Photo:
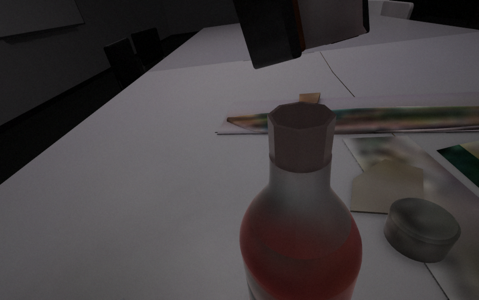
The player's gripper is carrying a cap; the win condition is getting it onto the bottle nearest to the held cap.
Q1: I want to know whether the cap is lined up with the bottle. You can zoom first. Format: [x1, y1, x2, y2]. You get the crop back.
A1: [220, 0, 440, 220]
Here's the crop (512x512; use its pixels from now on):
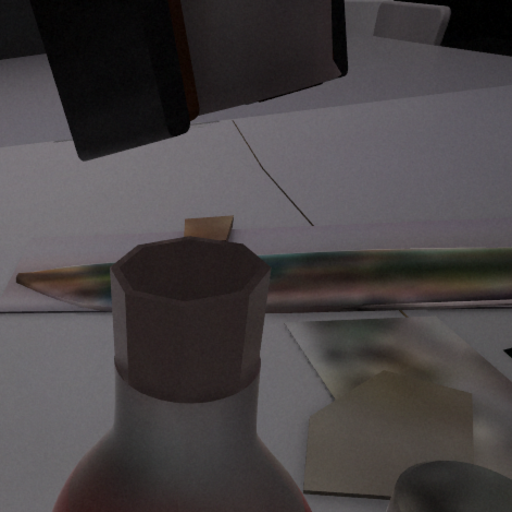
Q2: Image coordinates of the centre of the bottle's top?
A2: (187, 267)
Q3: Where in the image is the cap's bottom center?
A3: (214, 104)
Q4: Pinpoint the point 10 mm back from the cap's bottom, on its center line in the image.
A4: (206, 25)
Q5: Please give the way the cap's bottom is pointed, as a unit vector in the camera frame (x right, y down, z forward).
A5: [0.24, 0.89, 0.39]
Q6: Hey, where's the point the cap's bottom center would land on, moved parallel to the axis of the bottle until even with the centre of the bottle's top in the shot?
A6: (206, 249)
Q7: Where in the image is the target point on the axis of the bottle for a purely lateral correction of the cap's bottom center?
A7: (193, 116)
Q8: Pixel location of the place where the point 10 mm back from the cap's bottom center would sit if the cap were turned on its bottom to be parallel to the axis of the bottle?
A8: (219, 22)
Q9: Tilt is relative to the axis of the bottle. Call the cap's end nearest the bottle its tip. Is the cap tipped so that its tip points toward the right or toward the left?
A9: Its tip points toward the right.
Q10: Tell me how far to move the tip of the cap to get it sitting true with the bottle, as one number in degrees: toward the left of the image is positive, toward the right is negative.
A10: 9°
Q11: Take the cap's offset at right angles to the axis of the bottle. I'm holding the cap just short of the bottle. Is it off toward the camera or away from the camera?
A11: It's off away from the camera.
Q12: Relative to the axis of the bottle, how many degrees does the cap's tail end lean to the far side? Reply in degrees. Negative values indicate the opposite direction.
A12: +8
